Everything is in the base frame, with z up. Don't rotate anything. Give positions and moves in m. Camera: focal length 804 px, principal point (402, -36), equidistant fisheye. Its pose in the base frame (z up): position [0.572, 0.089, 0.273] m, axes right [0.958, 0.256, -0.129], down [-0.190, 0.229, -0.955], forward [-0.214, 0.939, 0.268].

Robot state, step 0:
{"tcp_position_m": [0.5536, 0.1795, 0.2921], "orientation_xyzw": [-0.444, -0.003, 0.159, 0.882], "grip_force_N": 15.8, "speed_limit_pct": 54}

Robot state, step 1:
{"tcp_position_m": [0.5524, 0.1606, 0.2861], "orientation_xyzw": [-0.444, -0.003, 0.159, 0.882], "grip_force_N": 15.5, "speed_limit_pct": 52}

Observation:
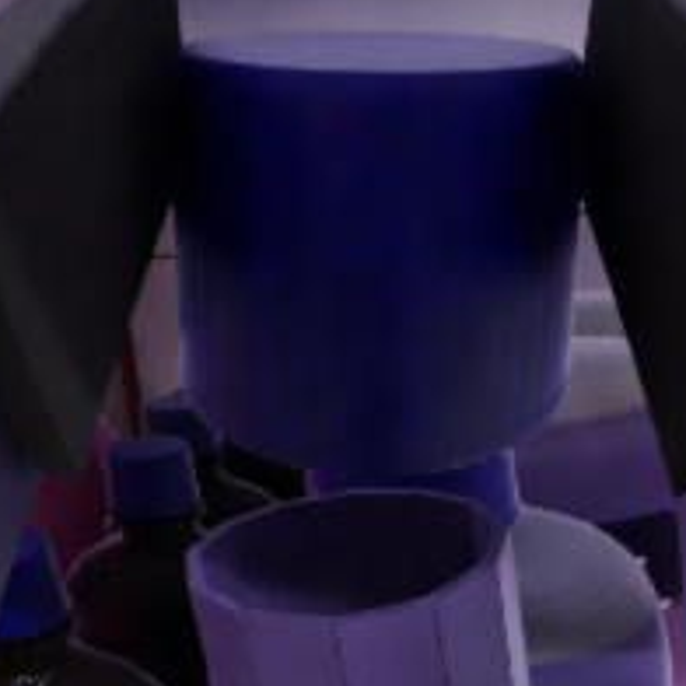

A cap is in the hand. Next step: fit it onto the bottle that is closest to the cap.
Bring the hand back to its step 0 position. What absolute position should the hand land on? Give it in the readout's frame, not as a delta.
[0.5536, 0.1795, 0.2921]
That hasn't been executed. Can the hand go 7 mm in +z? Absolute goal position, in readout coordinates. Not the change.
[0.5524, 0.1606, 0.2931]
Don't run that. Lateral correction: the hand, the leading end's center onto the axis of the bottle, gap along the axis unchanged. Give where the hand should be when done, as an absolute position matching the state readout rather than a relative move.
[0.5477, 0.1566, 0.2861]
